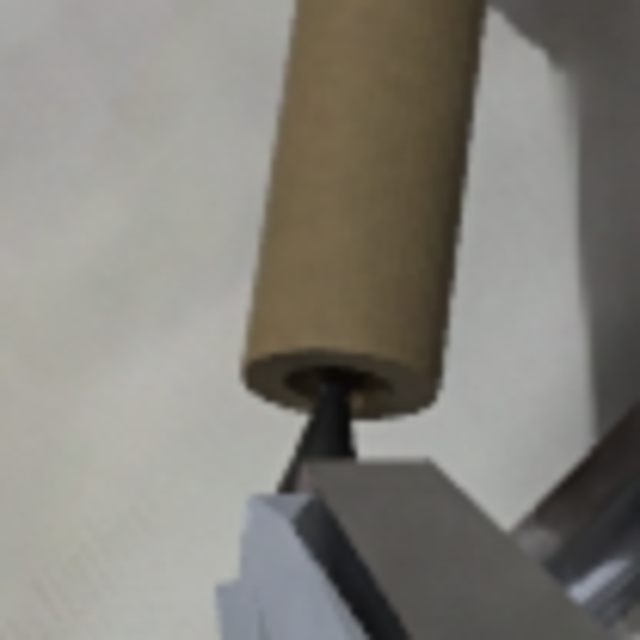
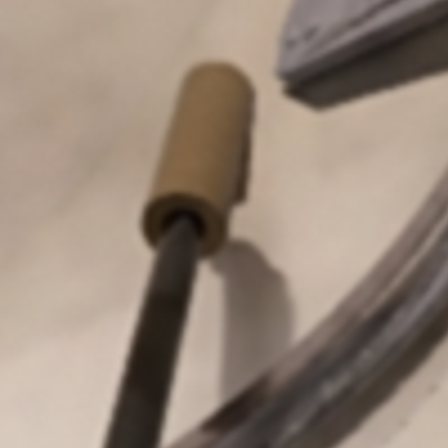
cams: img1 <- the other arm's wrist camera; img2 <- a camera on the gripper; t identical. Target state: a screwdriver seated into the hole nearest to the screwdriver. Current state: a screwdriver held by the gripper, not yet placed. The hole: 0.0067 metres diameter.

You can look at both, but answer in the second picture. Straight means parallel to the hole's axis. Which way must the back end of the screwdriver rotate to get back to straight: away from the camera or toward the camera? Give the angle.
Away from the camera, 7°

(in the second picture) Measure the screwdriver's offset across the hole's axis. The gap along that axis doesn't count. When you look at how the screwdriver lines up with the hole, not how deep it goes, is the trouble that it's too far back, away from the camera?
No

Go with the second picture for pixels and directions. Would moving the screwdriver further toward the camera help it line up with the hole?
No
